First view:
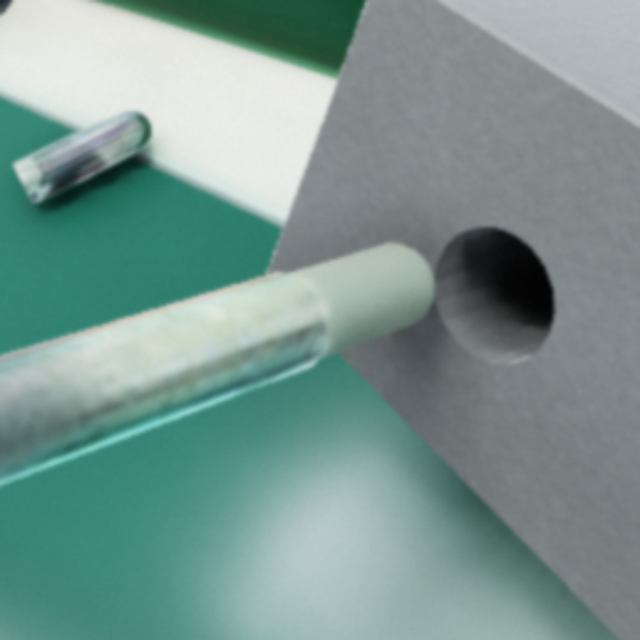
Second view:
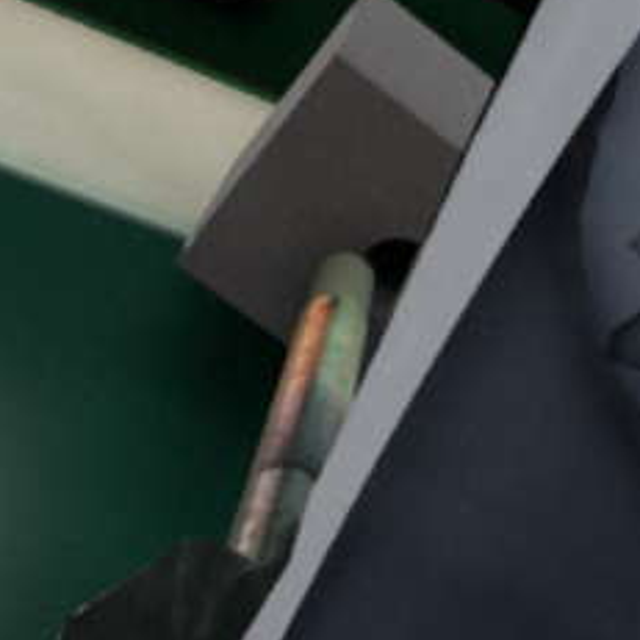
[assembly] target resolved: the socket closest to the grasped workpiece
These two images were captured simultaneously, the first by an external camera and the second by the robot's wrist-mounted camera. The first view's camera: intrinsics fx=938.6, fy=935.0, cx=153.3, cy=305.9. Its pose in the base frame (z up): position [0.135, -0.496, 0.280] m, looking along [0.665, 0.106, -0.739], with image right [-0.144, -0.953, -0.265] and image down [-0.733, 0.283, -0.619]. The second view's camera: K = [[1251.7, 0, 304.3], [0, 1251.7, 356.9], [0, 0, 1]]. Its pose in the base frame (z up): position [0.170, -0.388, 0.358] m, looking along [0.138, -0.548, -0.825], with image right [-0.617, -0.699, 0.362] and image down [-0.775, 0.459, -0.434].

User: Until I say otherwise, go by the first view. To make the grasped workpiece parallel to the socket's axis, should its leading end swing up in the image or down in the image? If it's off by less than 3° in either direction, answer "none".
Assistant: none
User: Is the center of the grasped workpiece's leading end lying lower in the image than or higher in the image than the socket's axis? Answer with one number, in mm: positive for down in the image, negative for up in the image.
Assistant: -4.4
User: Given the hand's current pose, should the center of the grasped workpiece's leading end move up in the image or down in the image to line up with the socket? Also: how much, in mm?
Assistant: down, 4.4 mm
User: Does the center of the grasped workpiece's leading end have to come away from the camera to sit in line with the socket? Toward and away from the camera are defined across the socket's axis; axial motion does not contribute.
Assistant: no
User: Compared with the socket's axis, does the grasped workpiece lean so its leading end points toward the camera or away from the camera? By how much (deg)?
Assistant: toward, 0.6°
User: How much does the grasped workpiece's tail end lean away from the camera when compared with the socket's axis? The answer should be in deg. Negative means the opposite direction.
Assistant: 0.6
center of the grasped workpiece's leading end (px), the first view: (406, 281)
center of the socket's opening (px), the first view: (490, 296)
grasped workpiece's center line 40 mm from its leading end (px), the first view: (116, 380)
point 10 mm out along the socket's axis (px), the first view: (430, 316)
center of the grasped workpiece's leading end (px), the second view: (346, 275)
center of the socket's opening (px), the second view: (398, 281)
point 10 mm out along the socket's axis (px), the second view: (394, 306)
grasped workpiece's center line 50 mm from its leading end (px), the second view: (303, 437)
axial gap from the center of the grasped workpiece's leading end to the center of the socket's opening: 3.6 mm
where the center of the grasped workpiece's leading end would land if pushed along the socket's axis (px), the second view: (348, 267)
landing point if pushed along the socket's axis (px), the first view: (427, 275)
